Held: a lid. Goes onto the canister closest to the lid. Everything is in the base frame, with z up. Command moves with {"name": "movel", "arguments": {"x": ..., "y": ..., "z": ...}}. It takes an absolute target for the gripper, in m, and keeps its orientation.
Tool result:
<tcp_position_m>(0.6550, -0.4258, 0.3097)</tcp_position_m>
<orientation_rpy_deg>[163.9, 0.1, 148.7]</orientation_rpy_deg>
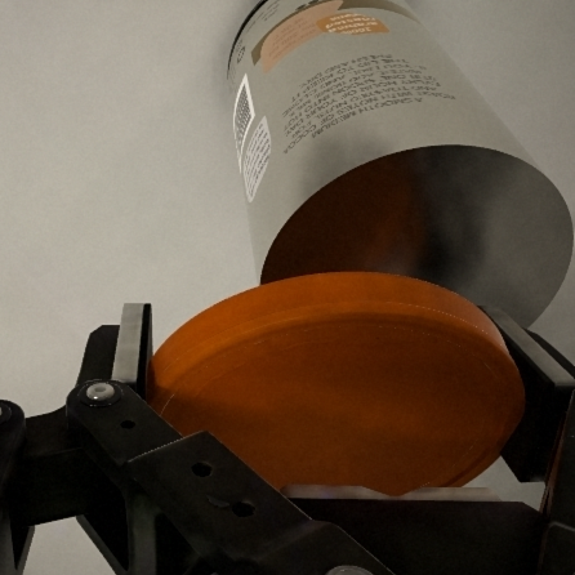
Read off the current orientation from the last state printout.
[163.9, 0.1, 148.7]
